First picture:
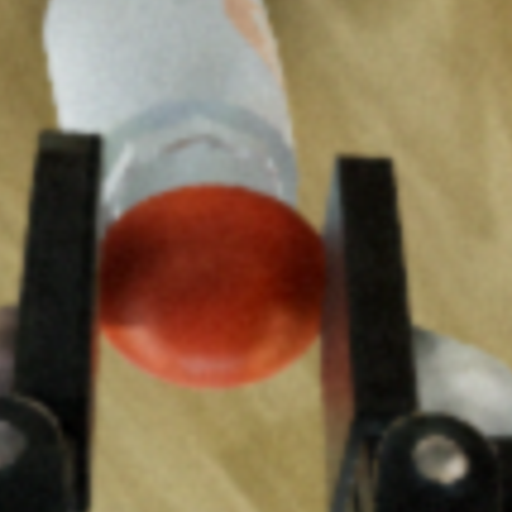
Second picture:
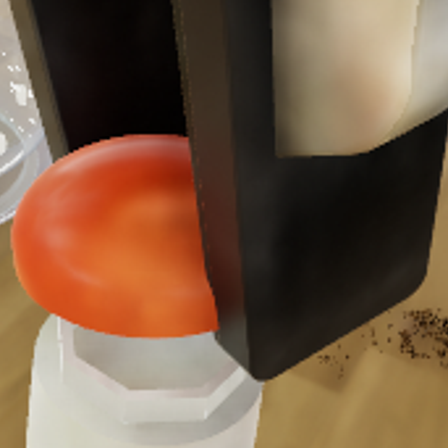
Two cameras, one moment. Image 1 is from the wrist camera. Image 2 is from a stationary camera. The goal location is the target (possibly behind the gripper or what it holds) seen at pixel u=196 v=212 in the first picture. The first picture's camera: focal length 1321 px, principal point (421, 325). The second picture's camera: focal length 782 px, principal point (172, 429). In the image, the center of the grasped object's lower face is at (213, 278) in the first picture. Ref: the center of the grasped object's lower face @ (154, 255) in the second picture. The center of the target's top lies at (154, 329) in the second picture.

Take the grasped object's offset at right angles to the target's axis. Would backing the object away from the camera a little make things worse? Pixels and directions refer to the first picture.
Yes

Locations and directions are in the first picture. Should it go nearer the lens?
Yes

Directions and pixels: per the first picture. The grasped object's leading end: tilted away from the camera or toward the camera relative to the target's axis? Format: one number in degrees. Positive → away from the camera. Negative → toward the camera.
0

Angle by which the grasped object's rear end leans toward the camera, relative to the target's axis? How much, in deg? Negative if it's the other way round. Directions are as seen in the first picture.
0

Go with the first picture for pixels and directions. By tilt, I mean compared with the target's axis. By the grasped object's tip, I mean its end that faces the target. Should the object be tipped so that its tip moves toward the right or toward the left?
Its tip should move toward the left.

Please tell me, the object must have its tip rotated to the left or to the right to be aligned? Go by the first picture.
To the left.
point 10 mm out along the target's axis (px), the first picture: (206, 258)
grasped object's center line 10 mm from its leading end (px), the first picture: (214, 332)
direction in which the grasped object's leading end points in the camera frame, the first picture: [-0.13, -0.66, 0.74]
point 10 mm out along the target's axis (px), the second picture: (162, 261)
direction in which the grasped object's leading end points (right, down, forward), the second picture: [-0.01, 0.71, 0.71]
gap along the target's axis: 12 mm
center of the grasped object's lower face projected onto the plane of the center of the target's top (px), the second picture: (145, 337)
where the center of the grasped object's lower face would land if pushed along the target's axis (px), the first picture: (201, 222)

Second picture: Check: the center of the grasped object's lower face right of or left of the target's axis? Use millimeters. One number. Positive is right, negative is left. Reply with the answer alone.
-1

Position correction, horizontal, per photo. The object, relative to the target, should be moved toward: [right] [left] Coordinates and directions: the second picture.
Right
